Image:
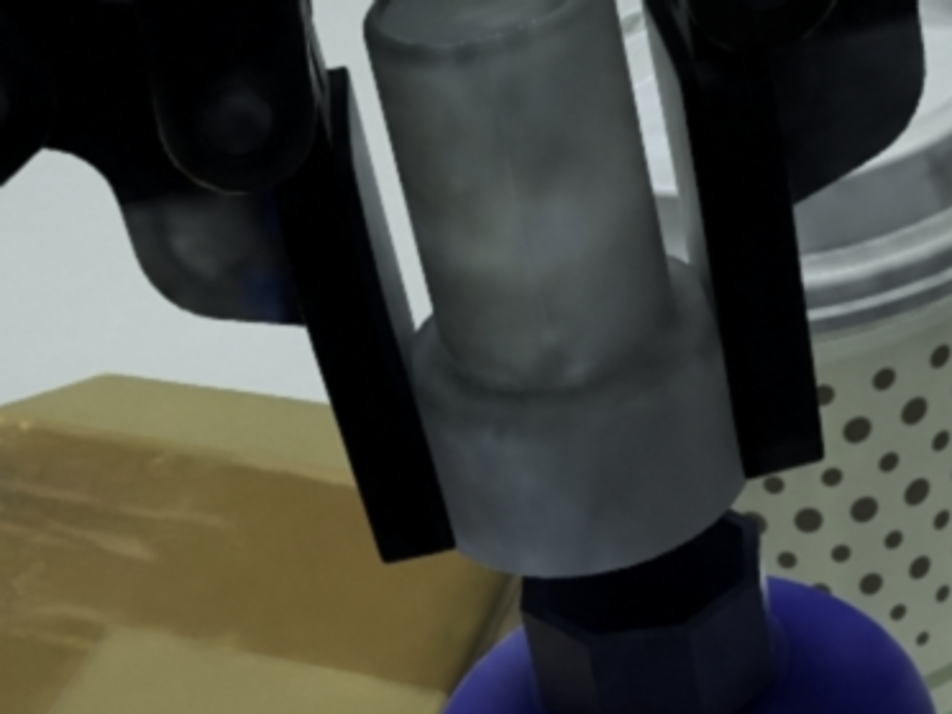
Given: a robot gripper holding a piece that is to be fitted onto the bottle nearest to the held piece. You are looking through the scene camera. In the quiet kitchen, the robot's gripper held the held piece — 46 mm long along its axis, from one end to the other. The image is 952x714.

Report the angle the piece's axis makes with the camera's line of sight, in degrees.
55 deg

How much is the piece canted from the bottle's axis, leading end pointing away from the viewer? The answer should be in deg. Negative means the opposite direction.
1

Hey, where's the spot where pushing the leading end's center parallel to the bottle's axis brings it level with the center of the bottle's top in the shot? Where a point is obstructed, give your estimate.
(612,576)

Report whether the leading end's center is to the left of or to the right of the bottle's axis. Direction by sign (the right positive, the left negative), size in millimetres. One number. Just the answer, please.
-3

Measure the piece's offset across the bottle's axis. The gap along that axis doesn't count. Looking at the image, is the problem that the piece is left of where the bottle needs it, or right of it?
It's left of it.

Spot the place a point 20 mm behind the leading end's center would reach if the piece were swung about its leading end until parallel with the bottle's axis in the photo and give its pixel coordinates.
(551,279)

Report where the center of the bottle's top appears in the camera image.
(638,564)

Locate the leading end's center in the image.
(592,477)

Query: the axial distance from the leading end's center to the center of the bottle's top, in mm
11 mm

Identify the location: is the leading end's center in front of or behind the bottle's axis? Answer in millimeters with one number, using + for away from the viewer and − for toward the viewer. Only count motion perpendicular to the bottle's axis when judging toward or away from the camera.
-1

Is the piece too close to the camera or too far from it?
Too close

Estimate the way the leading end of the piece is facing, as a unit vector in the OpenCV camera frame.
[0.24, 0.73, 0.64]
